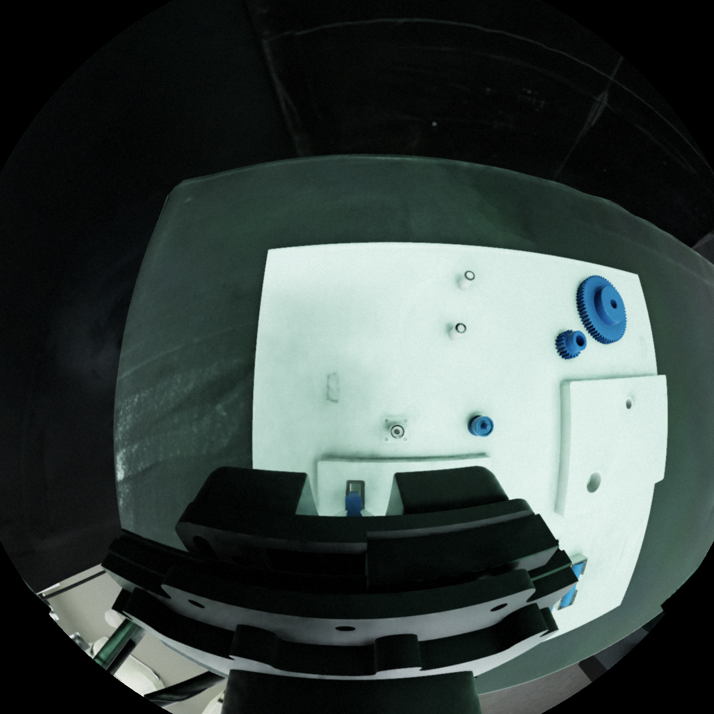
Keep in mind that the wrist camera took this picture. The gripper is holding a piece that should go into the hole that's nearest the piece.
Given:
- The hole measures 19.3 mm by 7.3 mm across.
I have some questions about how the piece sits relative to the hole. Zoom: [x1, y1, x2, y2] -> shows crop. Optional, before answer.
[300, 450, 400, 550]
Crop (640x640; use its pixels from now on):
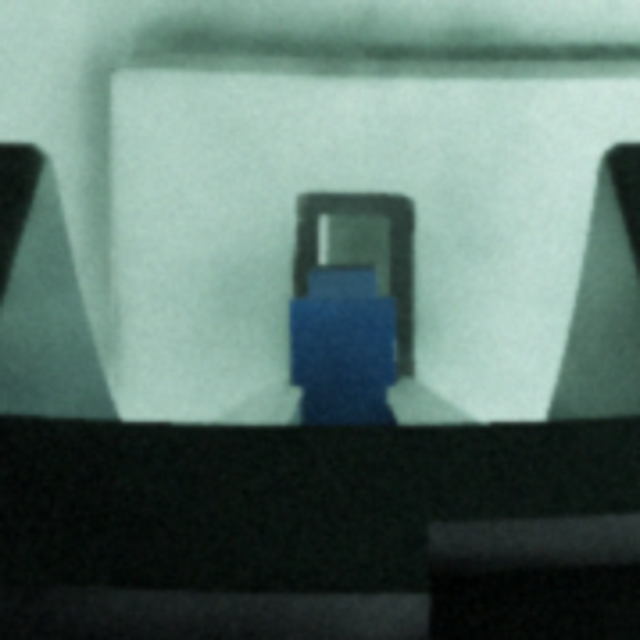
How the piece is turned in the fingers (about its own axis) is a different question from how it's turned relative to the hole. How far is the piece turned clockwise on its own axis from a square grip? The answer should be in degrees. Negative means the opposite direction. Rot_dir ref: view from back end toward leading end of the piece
-1
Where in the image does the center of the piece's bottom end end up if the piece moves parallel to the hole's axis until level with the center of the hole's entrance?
(351, 318)
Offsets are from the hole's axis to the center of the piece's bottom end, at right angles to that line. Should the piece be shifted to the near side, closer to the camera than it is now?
Yes
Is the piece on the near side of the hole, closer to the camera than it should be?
No
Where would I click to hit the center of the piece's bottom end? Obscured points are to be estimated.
(344, 345)
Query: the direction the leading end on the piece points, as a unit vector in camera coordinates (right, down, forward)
[-0.01, 0.04, 1.00]
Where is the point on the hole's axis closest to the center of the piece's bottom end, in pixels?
(346, 328)
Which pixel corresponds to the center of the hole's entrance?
(353, 302)
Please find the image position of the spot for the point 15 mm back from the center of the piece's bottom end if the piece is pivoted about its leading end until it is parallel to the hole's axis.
(330, 400)
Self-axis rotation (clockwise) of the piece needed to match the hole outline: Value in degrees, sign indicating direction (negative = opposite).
1
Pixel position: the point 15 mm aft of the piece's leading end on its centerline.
(344, 420)
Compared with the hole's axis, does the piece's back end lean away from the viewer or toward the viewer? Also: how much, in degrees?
Away, 7 degrees
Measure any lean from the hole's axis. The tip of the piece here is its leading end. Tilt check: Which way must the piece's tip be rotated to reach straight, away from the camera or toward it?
The tip must be rotated 7° away from the camera.
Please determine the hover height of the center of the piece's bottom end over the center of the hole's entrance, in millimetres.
8 mm
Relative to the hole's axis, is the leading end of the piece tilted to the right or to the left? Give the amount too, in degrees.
Left, 7 degrees
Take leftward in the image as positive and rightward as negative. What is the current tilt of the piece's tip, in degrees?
7°
